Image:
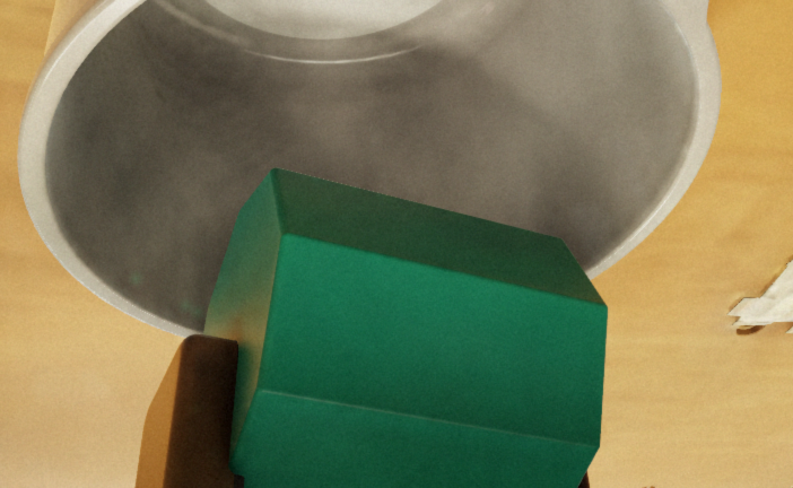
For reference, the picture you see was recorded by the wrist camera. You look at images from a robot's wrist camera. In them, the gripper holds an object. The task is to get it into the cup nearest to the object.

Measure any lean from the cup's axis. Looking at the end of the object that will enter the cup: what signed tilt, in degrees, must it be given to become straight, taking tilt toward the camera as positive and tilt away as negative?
-15°
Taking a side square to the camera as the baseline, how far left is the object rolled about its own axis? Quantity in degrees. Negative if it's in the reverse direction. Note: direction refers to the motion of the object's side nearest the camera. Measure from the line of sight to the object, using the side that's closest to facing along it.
-20
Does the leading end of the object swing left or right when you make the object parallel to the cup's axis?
Left
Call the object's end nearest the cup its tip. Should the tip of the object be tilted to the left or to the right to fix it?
The tip should be tilted to the left.
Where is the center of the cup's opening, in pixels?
[386, 187]
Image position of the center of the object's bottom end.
[401, 222]
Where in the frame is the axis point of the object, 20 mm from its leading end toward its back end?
[383, 382]
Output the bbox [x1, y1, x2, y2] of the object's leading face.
[236, 160, 571, 271]
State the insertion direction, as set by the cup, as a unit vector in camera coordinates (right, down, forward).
[-0.17, -0.81, 0.56]
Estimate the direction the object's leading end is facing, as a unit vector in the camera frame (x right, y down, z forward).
[0.10, -0.94, 0.33]
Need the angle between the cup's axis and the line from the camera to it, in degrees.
52 degrees
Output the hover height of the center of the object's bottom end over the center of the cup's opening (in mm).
6.0 mm
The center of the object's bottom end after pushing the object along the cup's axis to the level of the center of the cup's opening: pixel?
[394, 185]
